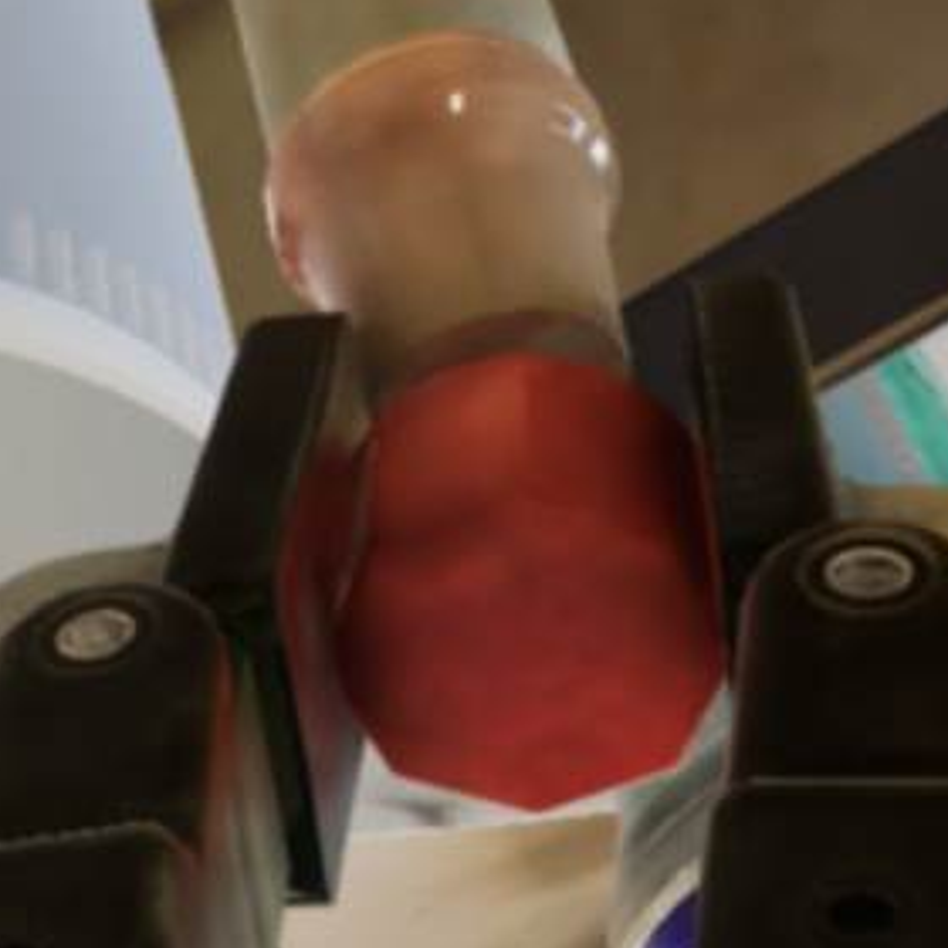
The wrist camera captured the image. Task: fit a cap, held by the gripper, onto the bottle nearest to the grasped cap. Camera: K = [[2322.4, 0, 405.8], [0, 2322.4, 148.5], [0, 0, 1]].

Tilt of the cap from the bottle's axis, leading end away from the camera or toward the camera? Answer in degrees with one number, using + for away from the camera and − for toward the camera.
16
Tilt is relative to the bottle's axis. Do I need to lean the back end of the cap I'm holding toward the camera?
No.
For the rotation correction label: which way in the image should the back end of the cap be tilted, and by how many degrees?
Right, 10°
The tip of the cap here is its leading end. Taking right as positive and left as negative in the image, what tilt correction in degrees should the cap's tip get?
-10°
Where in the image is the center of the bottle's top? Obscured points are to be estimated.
(502, 399)
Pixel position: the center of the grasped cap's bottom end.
(527, 509)
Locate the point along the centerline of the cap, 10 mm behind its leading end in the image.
(527, 613)
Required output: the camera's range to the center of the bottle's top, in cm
15.9 cm
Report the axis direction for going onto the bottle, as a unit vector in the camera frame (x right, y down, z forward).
[-0.18, -0.68, 0.71]
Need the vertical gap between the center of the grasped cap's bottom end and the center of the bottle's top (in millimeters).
9.6 mm
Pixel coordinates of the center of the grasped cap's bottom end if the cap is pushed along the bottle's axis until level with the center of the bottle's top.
(495, 397)
